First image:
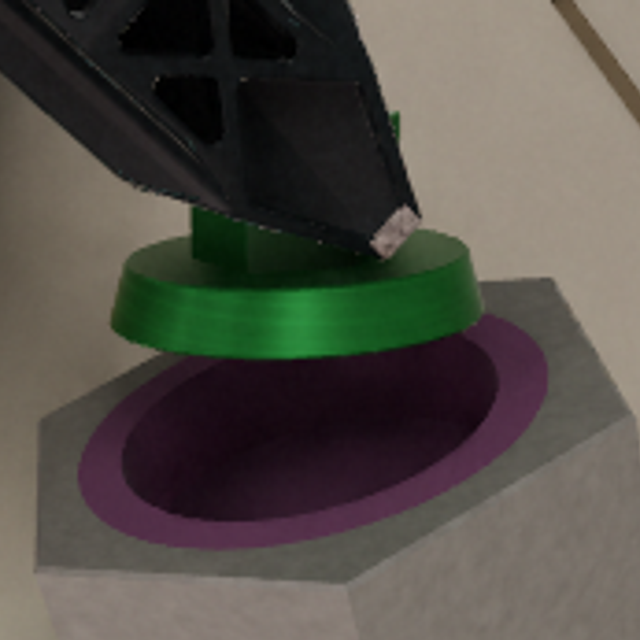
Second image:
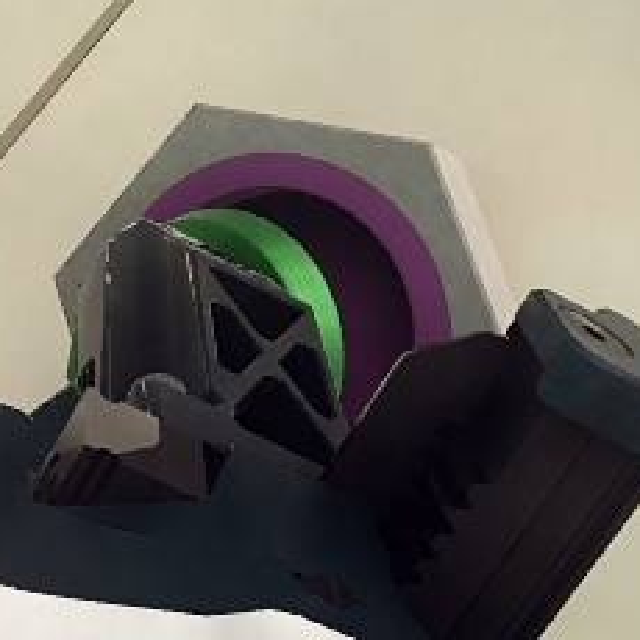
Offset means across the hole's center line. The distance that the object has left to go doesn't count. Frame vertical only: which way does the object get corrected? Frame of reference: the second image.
Toward the top

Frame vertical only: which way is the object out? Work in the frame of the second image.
Toward the bottom

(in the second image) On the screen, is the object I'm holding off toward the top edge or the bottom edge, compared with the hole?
bottom

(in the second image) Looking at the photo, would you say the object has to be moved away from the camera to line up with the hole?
No

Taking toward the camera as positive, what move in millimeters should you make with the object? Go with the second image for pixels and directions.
5.2 mm

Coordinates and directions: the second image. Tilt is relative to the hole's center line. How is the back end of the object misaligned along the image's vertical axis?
Tilted up

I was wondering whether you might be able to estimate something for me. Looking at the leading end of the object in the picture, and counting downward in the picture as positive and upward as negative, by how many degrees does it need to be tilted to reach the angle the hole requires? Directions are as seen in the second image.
-4°

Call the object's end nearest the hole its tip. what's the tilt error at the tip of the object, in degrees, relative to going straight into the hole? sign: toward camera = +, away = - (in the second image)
+17°

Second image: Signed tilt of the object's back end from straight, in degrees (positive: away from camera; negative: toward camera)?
+17°
